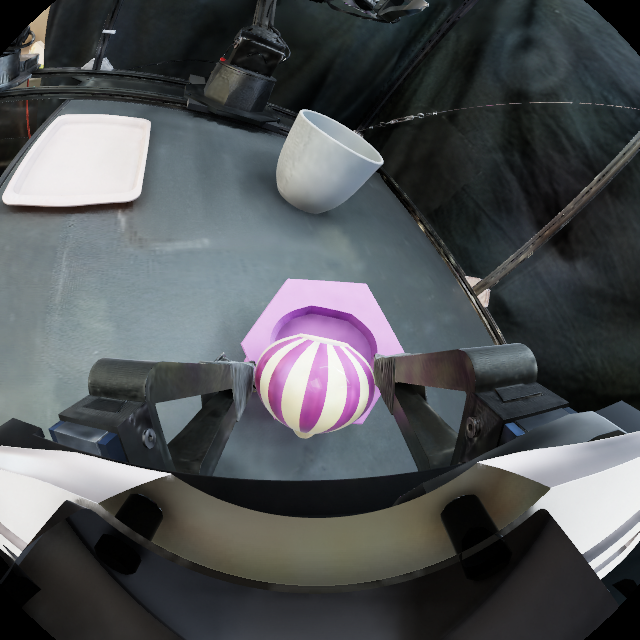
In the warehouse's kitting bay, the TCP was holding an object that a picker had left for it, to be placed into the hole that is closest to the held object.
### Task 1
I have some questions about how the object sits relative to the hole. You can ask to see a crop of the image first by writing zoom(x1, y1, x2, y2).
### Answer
zoom(190, 290, 440, 540)
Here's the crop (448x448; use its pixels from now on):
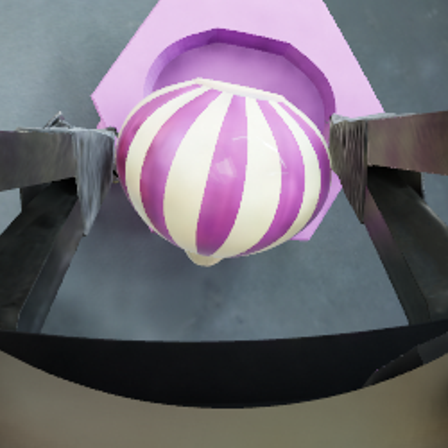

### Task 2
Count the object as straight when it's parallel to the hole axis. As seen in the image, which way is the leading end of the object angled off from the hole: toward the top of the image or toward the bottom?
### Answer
top

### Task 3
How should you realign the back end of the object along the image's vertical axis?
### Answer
Tilt it up

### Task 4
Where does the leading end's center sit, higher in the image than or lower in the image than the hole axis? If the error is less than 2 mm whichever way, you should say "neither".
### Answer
Lower

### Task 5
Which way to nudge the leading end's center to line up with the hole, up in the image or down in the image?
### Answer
Up
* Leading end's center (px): x=223, y=165
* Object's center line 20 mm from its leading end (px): x=222, y=187
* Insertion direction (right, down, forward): [-0.03, 0.24, 0.97]
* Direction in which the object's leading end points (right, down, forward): [-0.01, -0.04, 1.00]
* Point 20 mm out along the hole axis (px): x=242, y=95

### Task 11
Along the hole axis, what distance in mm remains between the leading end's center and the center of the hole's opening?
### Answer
Hard to tell from nearly end-on: about 15 to 32 mm. A look from the side would settle it.
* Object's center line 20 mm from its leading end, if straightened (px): x=224, y=162
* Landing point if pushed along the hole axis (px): x=222, y=167
